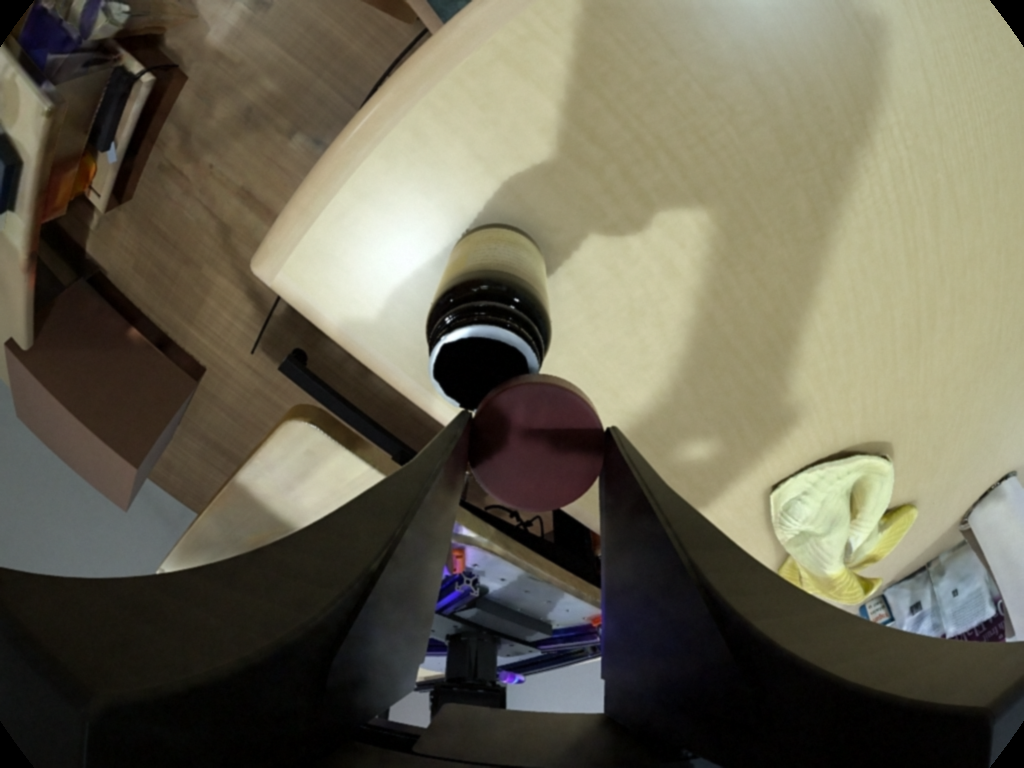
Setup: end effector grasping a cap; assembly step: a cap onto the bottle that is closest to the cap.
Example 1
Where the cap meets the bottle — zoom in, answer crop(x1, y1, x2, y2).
crop(340, 190, 710, 560)
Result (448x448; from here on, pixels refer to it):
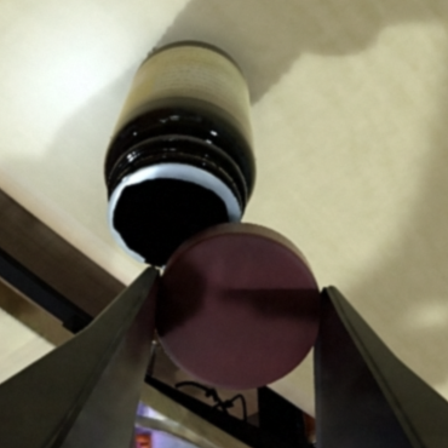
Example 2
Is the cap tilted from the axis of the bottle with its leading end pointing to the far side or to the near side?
Far side
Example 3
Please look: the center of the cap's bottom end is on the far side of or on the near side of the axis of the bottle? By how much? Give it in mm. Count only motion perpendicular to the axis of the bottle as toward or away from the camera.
10 mm to the far side
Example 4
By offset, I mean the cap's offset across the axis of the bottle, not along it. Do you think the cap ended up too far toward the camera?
No
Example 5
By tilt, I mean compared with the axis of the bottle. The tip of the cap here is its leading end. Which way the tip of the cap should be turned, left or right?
It should be turned to the left.
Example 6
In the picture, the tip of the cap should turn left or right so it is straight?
left
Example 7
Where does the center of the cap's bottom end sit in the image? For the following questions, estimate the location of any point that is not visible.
x=237, y=300
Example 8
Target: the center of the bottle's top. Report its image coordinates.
x=173, y=222
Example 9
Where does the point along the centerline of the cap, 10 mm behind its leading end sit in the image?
x=238, y=314
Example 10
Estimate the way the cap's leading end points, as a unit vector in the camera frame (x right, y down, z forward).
[0.05, -0.21, 0.98]
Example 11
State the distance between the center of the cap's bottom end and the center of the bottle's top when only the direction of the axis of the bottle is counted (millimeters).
18
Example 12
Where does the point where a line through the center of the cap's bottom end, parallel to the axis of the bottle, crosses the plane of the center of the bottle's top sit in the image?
x=236, y=254
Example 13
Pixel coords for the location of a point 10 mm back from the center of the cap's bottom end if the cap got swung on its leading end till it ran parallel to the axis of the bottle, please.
x=238, y=330
